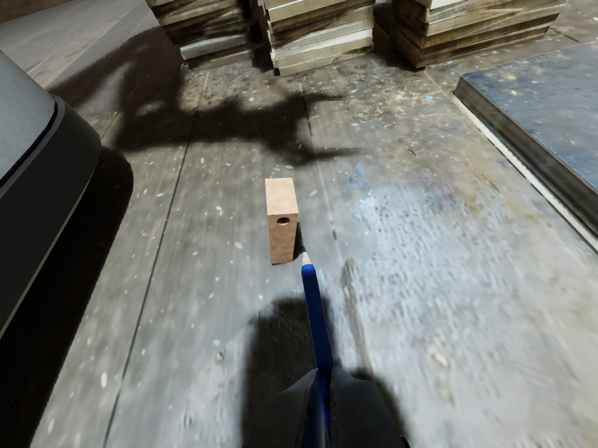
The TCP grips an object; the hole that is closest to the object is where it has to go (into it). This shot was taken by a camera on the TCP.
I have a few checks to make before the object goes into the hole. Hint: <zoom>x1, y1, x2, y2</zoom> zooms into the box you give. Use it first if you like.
<zoom>230, 180, 360, 310</zoom>
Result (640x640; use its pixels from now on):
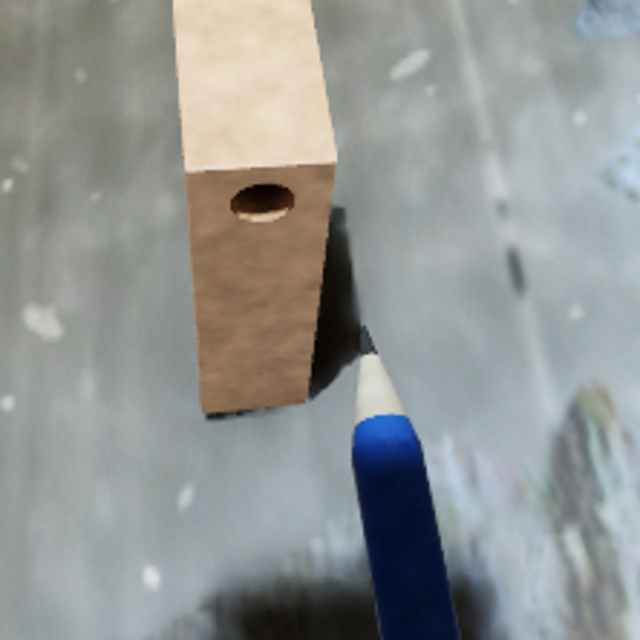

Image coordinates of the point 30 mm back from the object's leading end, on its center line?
(412, 598)

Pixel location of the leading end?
(363, 326)

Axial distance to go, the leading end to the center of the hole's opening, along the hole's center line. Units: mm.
24 mm

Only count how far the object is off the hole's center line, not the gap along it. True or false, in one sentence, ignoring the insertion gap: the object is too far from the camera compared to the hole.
False, it is not too far from the camera.

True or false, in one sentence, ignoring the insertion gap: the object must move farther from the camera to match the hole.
True, it must move farther from the camera.

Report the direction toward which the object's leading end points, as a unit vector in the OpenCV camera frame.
[-0.15, -0.82, 0.55]

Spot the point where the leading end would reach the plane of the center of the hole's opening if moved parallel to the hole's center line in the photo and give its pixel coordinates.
(334, 157)

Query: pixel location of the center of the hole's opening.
(263, 202)

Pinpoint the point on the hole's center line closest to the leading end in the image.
(283, 369)
